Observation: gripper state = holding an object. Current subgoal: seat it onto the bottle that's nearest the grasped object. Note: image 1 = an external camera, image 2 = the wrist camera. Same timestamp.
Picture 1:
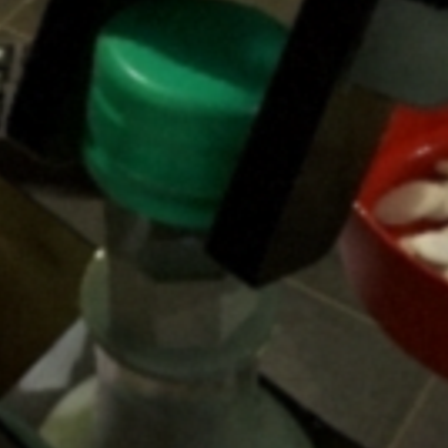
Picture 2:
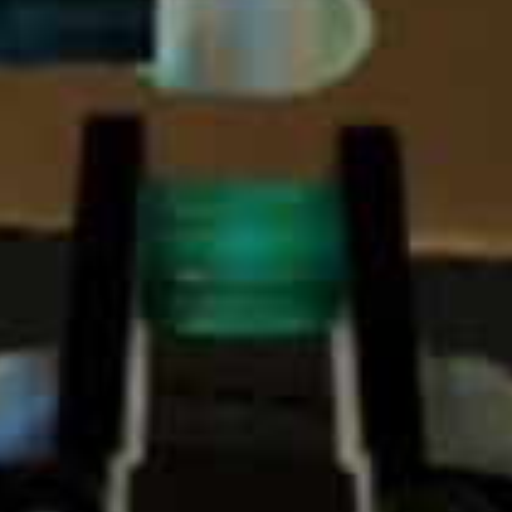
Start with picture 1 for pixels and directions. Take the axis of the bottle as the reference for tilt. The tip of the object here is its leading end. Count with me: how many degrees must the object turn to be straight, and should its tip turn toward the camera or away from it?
9 degrees, away from the camera.
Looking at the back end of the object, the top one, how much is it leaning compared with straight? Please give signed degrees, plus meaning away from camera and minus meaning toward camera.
+9°
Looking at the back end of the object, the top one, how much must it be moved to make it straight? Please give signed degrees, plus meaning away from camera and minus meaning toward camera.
-9°
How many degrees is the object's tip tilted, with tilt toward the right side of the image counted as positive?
-7°
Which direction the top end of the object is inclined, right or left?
It is inclined to the right.
